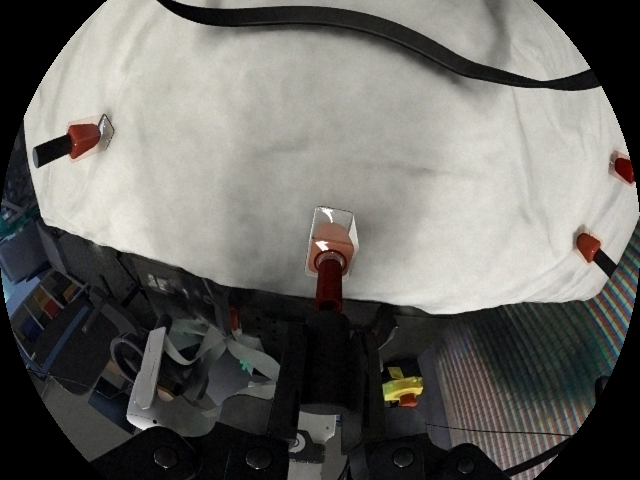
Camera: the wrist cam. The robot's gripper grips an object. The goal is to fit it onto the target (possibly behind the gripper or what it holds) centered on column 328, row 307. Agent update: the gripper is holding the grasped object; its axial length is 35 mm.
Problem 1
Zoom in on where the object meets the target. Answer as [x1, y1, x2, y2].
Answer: [220, 220, 420, 420]
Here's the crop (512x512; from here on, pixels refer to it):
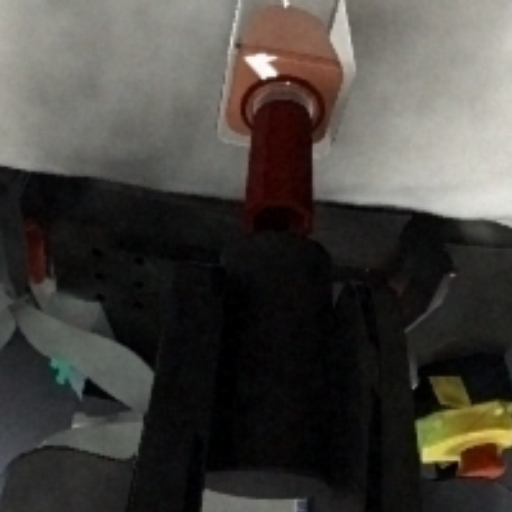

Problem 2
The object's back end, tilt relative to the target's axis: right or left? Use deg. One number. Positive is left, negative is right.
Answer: 1

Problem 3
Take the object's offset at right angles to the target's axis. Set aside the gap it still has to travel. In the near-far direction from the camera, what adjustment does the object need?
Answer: Move it farther from the camera.

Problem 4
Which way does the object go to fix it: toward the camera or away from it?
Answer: Away from the camera, 4.4 mm.
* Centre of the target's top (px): [278, 223]
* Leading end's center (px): [276, 263]
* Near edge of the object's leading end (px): [278, 229]
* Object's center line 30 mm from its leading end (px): [264, 452]
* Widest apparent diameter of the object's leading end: 111 px
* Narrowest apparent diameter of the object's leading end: 64 px
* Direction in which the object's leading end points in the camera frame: [0.07, -0.54, 0.84]
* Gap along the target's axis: 11.9 mm
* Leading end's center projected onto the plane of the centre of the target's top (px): [279, 206]
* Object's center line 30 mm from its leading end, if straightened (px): [267, 451]
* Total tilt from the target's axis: 1 deg
